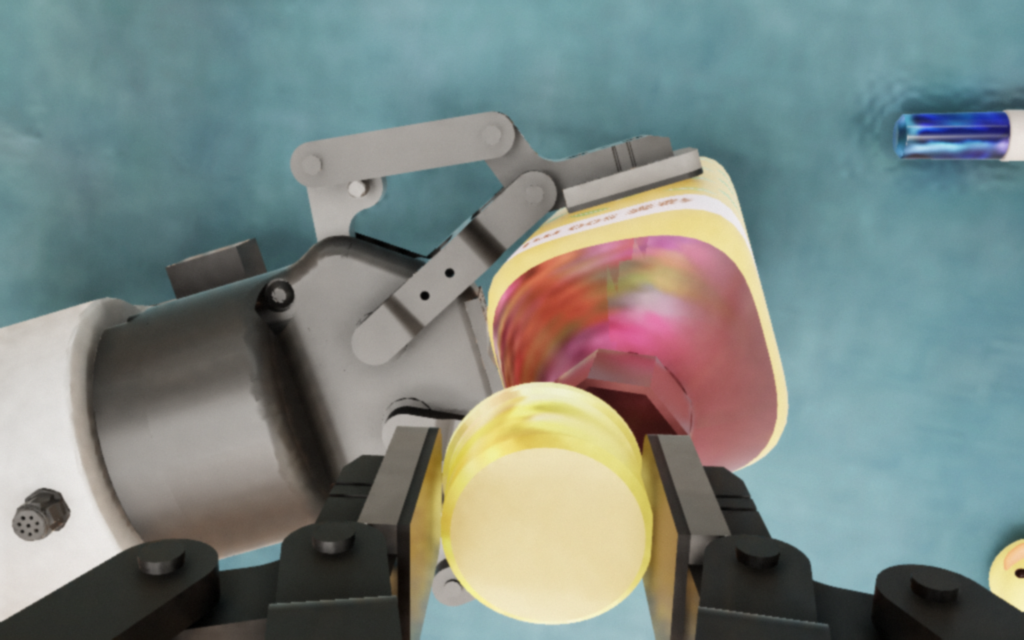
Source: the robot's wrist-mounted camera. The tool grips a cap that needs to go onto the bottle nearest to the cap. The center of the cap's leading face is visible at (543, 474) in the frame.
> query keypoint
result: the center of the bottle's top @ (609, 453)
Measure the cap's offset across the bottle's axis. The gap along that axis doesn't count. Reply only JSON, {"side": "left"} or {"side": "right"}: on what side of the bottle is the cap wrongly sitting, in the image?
{"side": "left"}
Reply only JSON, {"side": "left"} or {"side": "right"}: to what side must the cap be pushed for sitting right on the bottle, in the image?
{"side": "right"}
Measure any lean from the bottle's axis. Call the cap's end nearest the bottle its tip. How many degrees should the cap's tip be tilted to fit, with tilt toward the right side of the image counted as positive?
9°
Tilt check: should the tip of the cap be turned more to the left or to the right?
right
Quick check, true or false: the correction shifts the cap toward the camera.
True
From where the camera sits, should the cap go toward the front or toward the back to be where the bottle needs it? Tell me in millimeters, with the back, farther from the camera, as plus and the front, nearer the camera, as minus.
-4.6 mm
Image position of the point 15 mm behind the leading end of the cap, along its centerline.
(543, 513)
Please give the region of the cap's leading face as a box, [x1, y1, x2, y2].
[443, 380, 642, 562]
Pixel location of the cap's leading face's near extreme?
(571, 383)
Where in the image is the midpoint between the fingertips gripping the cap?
(541, 503)
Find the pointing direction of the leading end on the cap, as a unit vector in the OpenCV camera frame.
[0.02, -0.25, 0.97]
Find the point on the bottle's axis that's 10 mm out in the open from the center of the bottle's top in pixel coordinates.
(603, 476)
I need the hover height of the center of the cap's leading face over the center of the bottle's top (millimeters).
6.4
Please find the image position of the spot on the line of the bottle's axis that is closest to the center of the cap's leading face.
(605, 468)
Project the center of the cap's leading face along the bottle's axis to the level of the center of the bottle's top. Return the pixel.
(548, 459)
